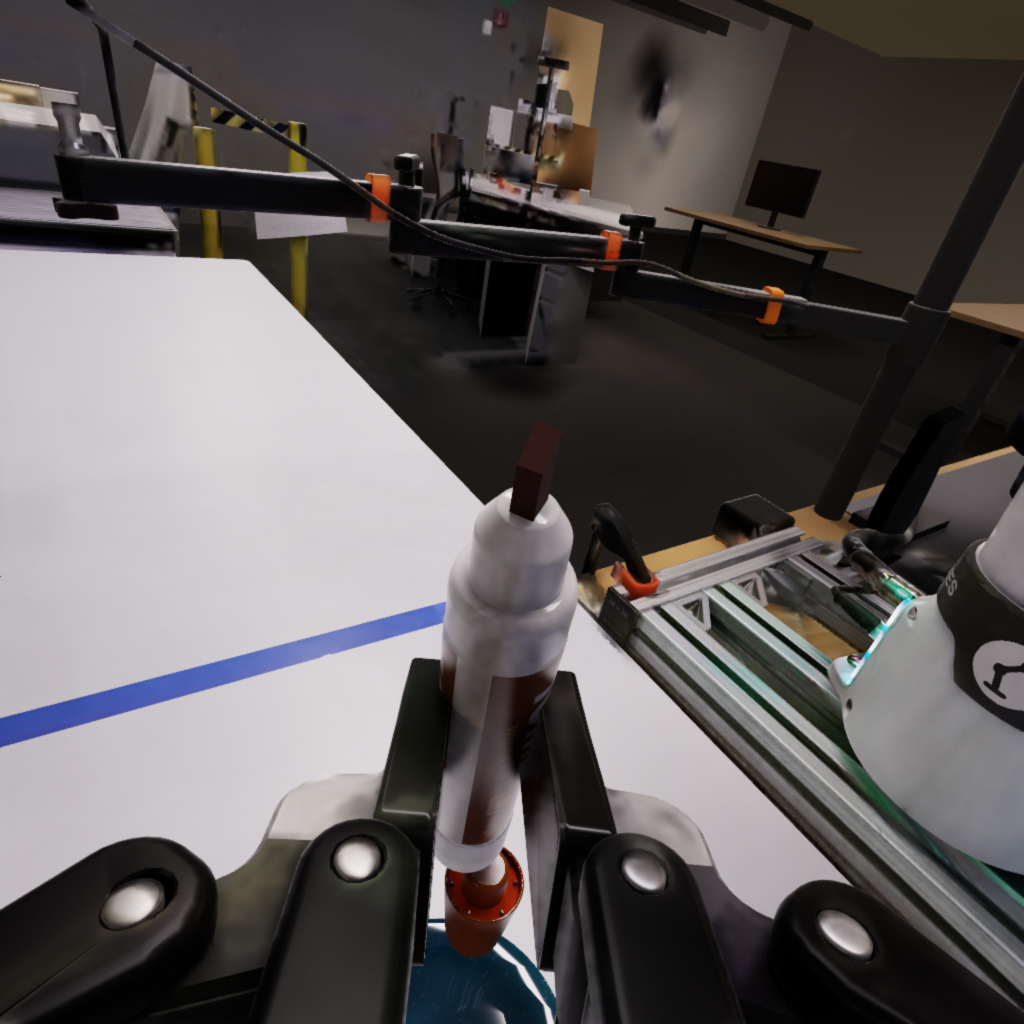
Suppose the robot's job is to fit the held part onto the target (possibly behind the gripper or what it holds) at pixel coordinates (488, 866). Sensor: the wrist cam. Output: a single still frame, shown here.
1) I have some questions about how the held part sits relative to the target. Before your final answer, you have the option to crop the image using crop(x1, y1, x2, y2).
crop(330, 690, 590, 950)
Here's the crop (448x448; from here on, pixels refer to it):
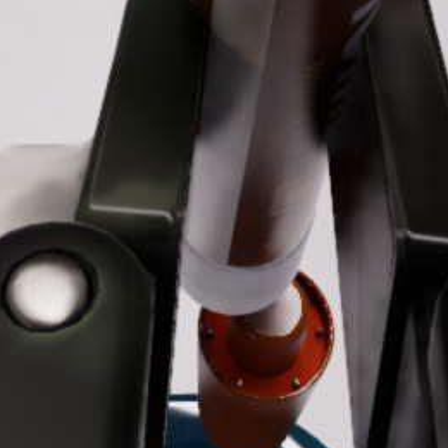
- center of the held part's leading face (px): (235, 240)
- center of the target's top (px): (272, 304)
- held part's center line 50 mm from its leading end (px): (269, 64)
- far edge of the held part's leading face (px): (252, 173)
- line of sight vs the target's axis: 29°
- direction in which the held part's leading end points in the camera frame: [-0.12, 0.71, 0.69]
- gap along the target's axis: 7.4 mm
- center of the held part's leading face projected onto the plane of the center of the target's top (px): (229, 271)

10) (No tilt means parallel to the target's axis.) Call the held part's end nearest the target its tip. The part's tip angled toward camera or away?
away

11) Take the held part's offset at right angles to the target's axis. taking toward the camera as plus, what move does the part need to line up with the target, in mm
+2.9 mm

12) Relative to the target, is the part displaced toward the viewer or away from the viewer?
Away from the viewer
